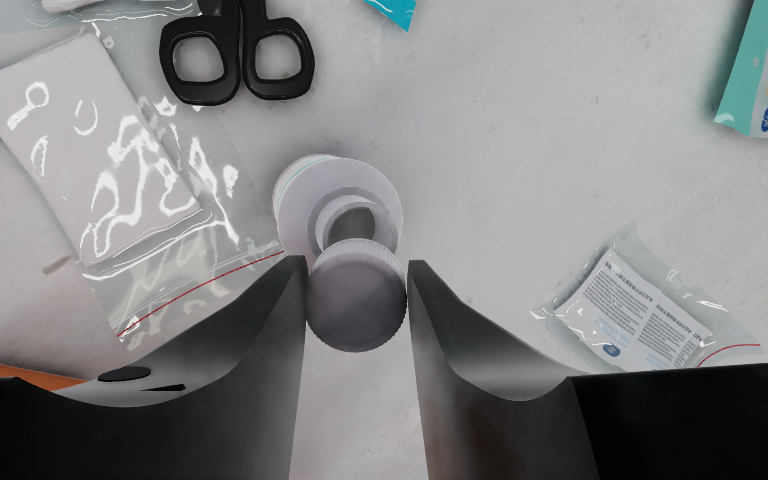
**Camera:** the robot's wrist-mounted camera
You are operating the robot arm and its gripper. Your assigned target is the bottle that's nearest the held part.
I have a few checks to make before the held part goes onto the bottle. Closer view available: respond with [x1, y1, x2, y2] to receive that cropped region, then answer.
[170, 90, 470, 390]
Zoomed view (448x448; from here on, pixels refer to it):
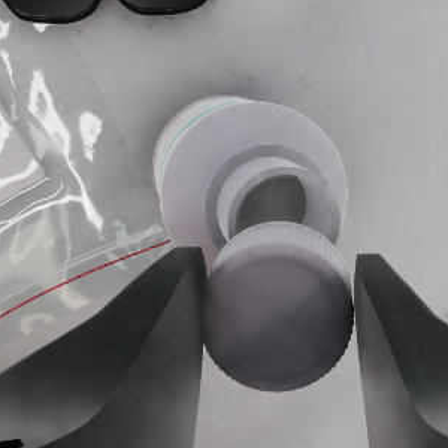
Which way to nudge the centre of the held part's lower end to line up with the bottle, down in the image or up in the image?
up
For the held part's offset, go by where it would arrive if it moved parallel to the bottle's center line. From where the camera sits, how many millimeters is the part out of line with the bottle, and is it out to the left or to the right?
2 mm, to the left
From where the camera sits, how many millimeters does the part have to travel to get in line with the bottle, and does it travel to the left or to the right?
2 mm, to the right
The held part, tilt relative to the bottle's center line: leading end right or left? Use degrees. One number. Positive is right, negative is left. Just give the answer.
12
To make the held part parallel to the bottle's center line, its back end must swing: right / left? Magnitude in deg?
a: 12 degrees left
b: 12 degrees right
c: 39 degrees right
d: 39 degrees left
b
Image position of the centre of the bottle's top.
(284, 223)
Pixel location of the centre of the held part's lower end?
(279, 291)
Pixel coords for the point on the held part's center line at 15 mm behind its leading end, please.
(276, 312)
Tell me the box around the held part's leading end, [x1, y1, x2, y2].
[208, 221, 351, 360]
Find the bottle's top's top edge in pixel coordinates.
(284, 165)
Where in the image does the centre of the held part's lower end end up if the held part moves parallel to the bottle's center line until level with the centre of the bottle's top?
(276, 287)
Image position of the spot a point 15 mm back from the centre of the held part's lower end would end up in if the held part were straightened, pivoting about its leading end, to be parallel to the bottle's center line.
(294, 312)
